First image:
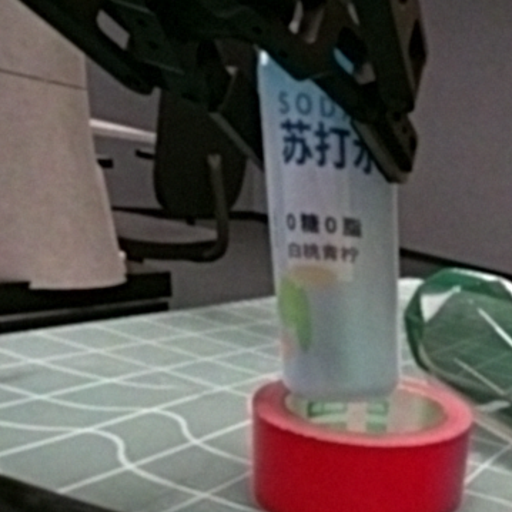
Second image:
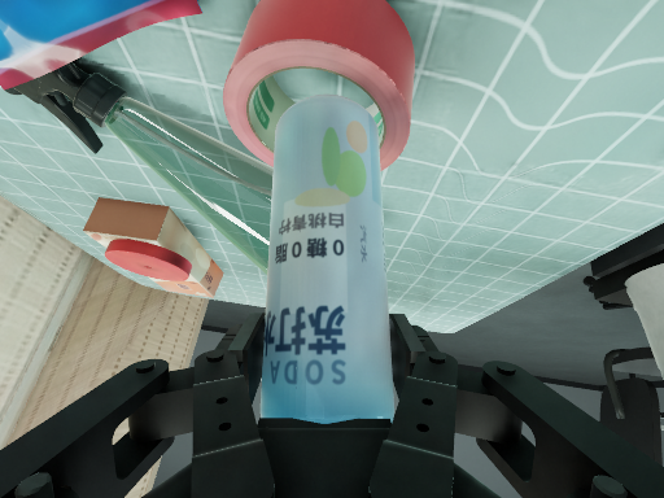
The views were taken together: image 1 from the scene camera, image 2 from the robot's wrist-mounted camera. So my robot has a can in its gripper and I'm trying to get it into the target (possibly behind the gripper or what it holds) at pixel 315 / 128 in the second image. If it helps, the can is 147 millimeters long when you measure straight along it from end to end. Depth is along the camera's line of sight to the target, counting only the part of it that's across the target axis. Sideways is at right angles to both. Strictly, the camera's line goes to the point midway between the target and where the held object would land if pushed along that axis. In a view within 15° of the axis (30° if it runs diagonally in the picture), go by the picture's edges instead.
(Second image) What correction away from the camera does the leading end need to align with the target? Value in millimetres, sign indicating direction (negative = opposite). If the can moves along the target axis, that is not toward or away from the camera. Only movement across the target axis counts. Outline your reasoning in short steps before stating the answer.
The second image: leading end at x=326, y=124, target at x=315, y=128
The first image: leading end at x=344, y=395, target at x=369, y=405
Let g be the gap along the axis, d the offset away from the second image's camera, and s the offset to the right in the second image
s ≈ 5.2 mm
In the second image it looks -3.4 mm out along the axis: 0.74 g + 0.67 d - 0.01 s = -3.4
In the first image it looks -11.2 mm across the axis (right is positive): 0.6 d - 0.8 s = -11.2
Solving: g = 6.1 mm, d = -11.7 mm
Answer: 11.7
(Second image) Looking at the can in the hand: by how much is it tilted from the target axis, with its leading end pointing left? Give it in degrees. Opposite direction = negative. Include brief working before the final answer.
Leading end at x=326, y=124
50 mm back along its center line: x=327, y=213
If it were straight, that would be at x=310, y=207
The difference has a component of 18.2 px right
At about 2.18 px/mm, that's 18.2 / 2.18 = 8.3 mm
Its tail end leans asin(8.3 / 50) = 10° that way, so its leading end points left
Answer: 10
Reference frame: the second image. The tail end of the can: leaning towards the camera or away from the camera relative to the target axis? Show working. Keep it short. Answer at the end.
If it were straight, the can would be seen about 47° from end-on
It's seen about 52° from end-on
Its tail end leans 52 - 47 = 5° away from the camera, so its leading end points towards the camera
Answer: away
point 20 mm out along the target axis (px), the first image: x=371, y=366
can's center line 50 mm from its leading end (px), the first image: x=339, y=287
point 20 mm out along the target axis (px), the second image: x=309, y=157
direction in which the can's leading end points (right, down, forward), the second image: [-0.01, -0.95, 0.32]
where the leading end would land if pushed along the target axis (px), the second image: x=328, y=115
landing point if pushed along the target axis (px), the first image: x=344, y=407
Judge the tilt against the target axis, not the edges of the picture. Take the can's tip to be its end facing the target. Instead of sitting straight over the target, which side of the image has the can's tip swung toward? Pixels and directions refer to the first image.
Right
